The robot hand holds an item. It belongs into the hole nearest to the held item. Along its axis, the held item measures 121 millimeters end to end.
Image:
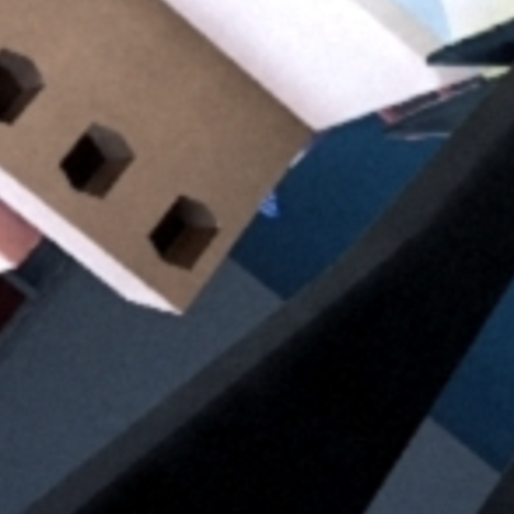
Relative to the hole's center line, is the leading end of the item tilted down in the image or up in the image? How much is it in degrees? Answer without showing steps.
Down, 3°
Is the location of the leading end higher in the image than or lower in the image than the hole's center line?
Higher
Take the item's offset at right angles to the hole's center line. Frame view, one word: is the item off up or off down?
up
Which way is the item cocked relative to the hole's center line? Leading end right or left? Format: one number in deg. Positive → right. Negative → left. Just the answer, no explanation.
-12
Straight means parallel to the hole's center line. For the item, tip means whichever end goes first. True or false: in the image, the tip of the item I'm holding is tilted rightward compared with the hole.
False
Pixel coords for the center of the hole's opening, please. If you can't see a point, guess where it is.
[97, 161]
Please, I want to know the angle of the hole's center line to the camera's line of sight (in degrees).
13°
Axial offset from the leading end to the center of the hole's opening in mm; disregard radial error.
Can't tell exactly when looking along the axis: roughly 123 to 153 mm. A side view would settle it.
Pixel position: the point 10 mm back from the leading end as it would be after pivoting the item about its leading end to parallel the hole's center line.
[452, 87]
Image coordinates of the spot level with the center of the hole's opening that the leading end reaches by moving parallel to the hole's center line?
[94, 136]
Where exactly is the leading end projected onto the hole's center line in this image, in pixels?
[416, 138]
